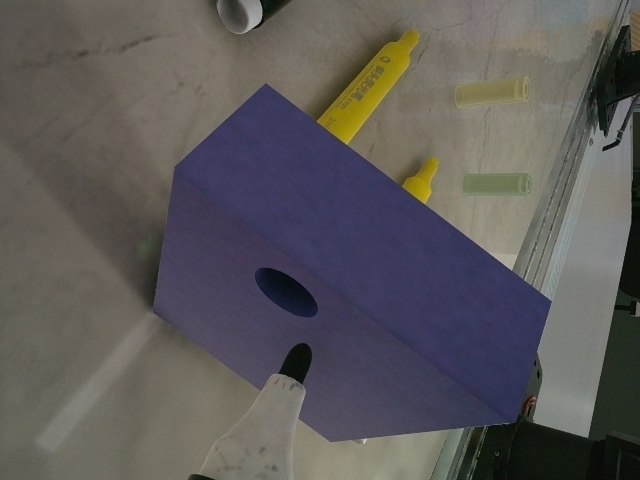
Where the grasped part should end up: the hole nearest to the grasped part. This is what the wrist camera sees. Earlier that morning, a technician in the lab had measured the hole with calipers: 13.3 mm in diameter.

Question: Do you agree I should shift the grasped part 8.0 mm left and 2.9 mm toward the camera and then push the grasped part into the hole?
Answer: Not yet. Tilt the grasped part's tail end 7° left and 4° away from the camera, pivoting on its leading end. Then make that move, and push it straight in.
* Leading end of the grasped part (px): (305, 344)
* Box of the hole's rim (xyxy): [254, 267, 317, 317]
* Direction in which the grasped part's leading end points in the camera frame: [0.36, -0.72, 0.59]
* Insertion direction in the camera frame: [0.49, -0.69, 0.53]
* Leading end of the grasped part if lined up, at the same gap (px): (271, 313)
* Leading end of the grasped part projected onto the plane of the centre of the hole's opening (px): (318, 323)
